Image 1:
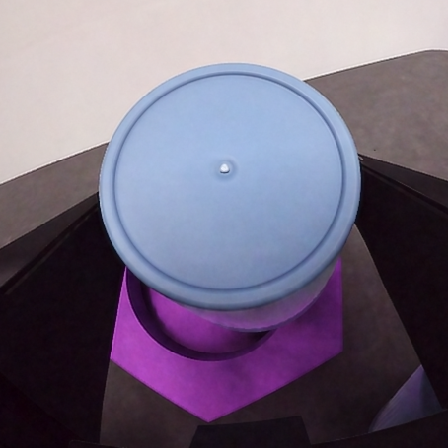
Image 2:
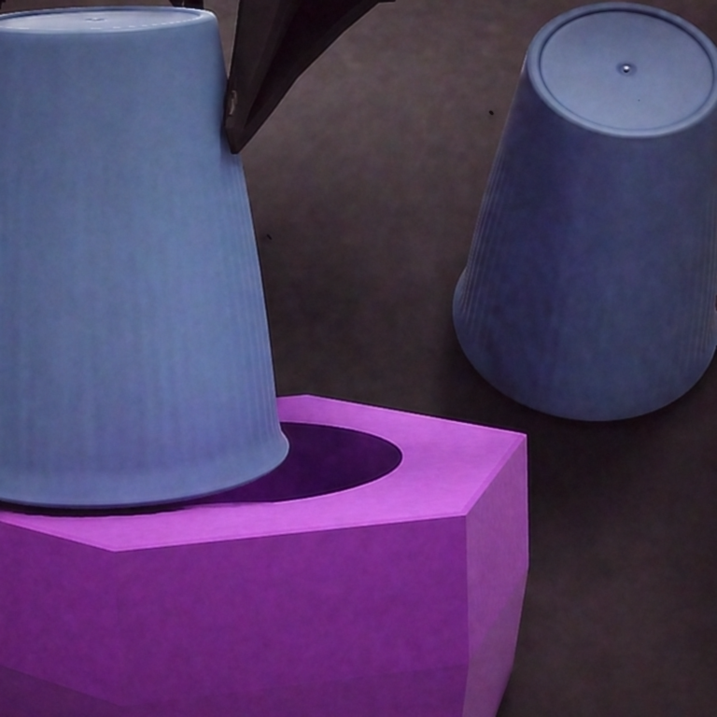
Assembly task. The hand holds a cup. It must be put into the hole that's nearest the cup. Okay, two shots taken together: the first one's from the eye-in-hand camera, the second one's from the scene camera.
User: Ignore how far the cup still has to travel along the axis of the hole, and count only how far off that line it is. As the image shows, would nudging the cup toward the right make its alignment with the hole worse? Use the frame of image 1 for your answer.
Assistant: Yes

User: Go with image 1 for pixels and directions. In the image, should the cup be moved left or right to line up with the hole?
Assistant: Left

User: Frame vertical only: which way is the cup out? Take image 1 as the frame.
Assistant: Toward the top

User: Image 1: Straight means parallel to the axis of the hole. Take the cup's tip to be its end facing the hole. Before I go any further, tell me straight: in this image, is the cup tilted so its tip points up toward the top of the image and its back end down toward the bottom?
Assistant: No
